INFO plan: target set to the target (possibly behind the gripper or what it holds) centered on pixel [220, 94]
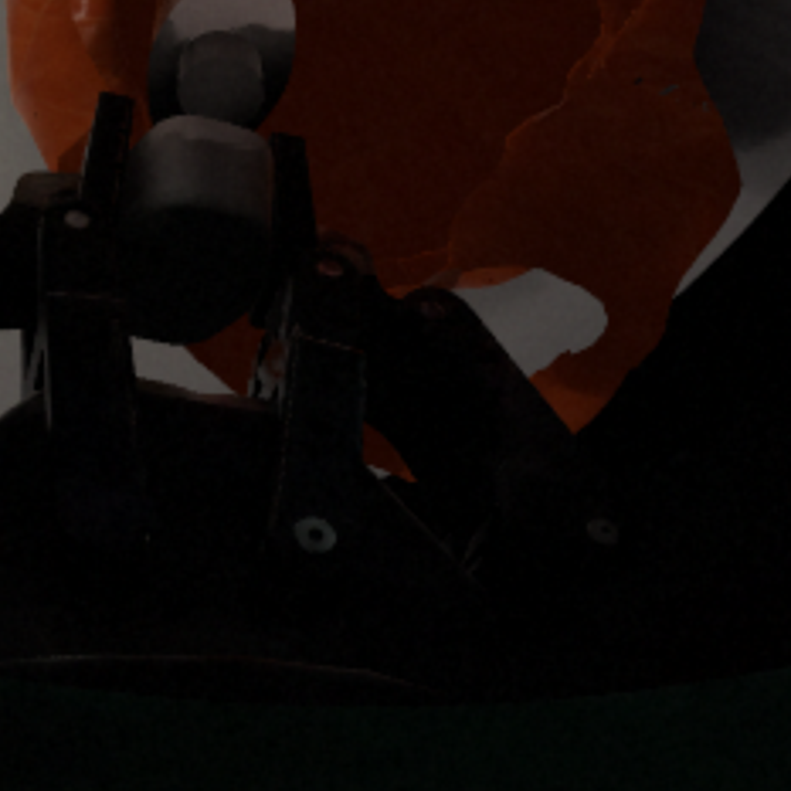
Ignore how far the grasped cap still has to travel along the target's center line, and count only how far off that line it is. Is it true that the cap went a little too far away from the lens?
Yes

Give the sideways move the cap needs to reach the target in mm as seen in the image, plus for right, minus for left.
+6.5 mm

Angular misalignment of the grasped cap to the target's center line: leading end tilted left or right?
right

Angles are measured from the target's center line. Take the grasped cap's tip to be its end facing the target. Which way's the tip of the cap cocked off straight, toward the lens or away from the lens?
Toward

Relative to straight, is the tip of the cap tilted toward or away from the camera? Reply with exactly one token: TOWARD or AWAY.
TOWARD

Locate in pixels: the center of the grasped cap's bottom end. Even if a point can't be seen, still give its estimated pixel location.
(188, 196)

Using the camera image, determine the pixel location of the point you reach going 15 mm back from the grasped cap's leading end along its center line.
(182, 257)

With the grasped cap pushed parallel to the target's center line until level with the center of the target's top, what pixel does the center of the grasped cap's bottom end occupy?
(190, 137)
